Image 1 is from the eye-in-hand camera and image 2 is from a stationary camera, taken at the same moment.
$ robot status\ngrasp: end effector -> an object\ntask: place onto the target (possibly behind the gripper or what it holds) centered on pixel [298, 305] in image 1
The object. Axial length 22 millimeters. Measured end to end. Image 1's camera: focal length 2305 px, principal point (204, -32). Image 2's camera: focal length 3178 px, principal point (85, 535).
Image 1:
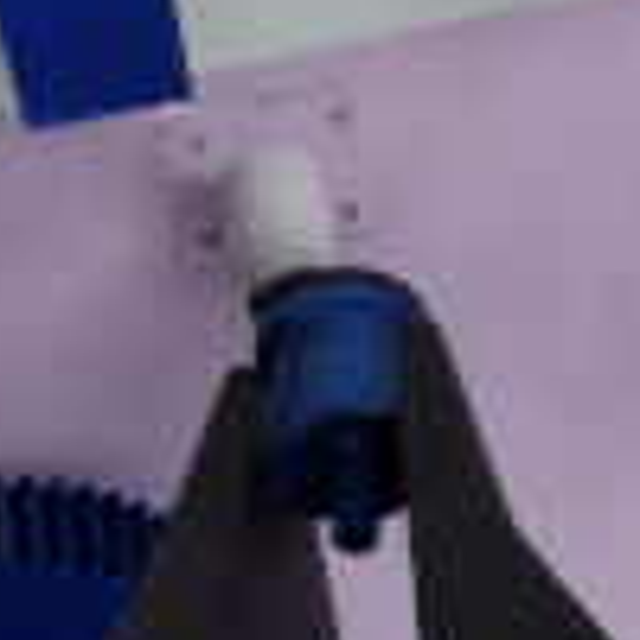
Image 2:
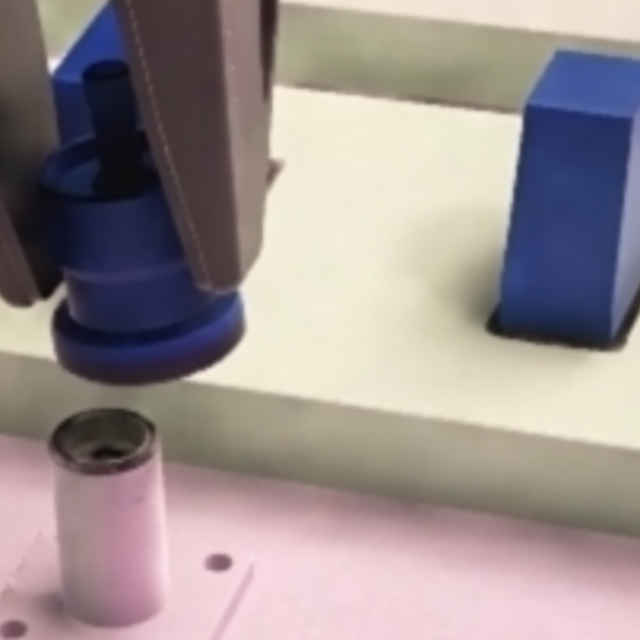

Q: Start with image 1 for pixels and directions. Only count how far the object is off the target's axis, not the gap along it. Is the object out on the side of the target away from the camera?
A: No

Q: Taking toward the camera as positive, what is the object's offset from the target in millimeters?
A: 3.4 mm

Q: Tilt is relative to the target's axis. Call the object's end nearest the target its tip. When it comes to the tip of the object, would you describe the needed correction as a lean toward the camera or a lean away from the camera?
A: Toward

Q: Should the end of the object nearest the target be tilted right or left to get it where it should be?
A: left

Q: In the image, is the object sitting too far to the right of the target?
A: Yes

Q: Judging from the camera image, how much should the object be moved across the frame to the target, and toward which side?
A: 3.0 mm toward the left

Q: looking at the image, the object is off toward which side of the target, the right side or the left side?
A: the right side
